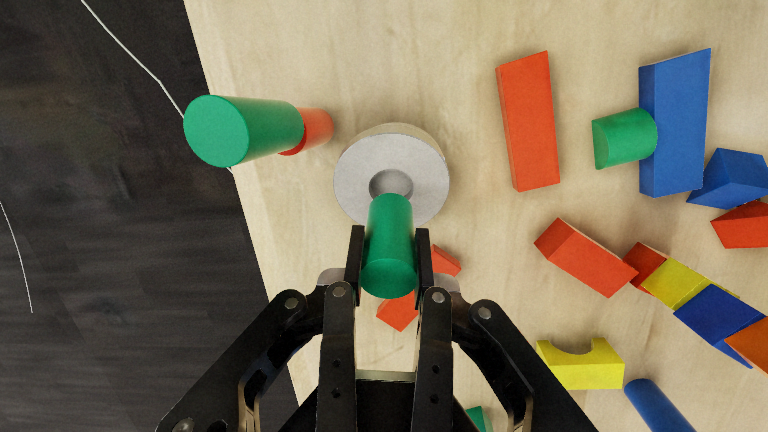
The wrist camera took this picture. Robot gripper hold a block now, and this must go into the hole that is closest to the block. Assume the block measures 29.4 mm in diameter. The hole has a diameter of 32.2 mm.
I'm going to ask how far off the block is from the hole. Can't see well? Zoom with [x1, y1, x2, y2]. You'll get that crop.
[320, 150, 530, 360]
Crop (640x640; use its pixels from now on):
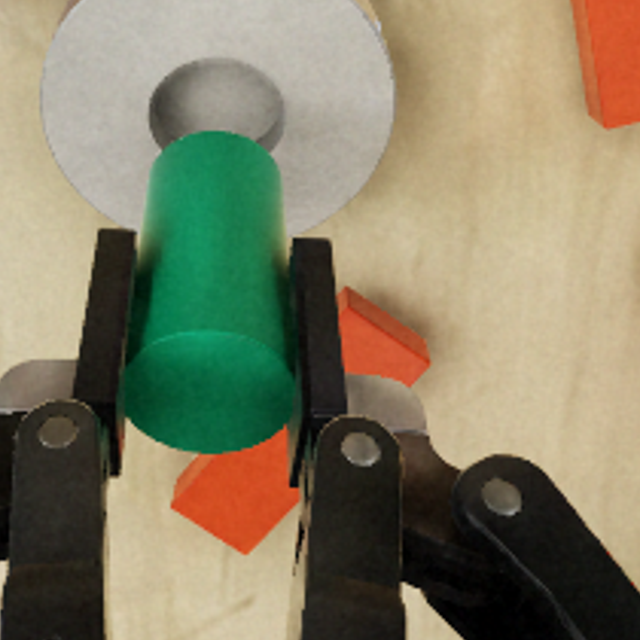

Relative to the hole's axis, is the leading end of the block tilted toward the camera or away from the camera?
away

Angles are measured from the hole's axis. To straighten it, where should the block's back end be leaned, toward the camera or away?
It should be leaned away from the camera.

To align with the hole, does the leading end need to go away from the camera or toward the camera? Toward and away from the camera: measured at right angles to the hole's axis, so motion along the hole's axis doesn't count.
toward

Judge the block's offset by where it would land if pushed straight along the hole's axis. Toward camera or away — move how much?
4 mm toward the camera.

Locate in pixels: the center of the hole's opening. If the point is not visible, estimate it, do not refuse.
(216, 118)

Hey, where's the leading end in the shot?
(215, 187)

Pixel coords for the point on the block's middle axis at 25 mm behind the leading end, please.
(212, 260)

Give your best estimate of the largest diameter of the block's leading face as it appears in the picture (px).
135 px

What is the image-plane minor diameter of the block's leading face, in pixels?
110 px

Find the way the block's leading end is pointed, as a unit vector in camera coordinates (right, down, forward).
[0.04, -0.58, 0.81]

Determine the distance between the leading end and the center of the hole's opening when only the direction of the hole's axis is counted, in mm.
21 mm

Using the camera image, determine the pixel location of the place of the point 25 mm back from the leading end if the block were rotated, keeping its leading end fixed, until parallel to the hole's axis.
(213, 264)

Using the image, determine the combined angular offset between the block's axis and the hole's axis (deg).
2°
